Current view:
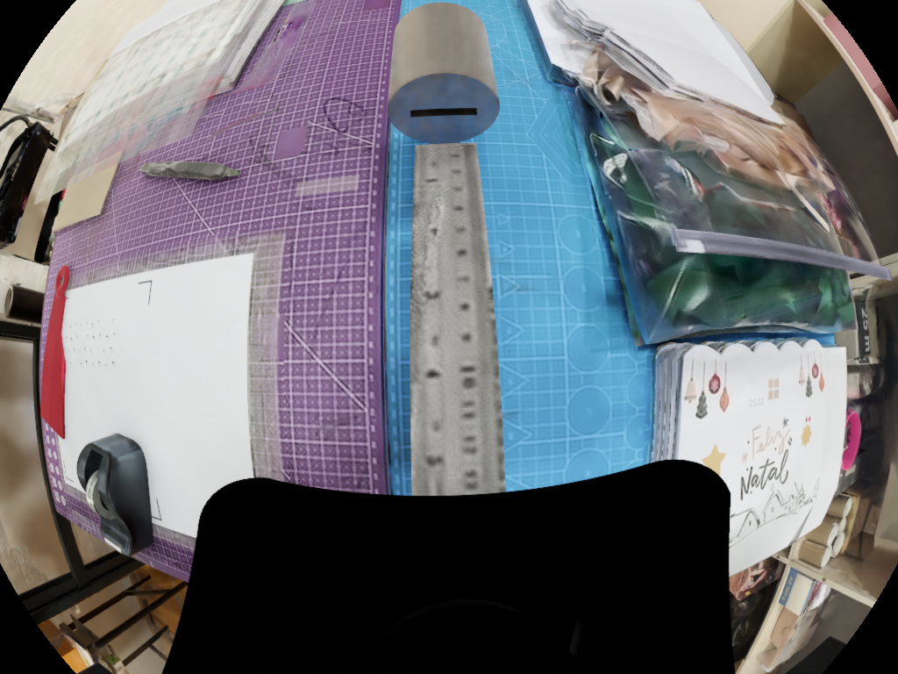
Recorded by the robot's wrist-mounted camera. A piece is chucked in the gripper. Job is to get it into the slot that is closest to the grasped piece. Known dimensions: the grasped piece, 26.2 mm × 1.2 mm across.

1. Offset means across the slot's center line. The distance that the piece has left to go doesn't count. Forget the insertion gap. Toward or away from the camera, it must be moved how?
Toward the camera
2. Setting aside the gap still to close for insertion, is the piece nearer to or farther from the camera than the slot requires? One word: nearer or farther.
farther
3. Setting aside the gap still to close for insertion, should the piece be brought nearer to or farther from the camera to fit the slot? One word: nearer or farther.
nearer
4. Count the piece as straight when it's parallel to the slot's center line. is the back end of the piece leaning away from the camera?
no
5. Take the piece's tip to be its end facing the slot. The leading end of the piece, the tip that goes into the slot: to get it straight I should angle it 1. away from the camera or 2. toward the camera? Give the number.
2
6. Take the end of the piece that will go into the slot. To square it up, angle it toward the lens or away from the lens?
Toward the lens
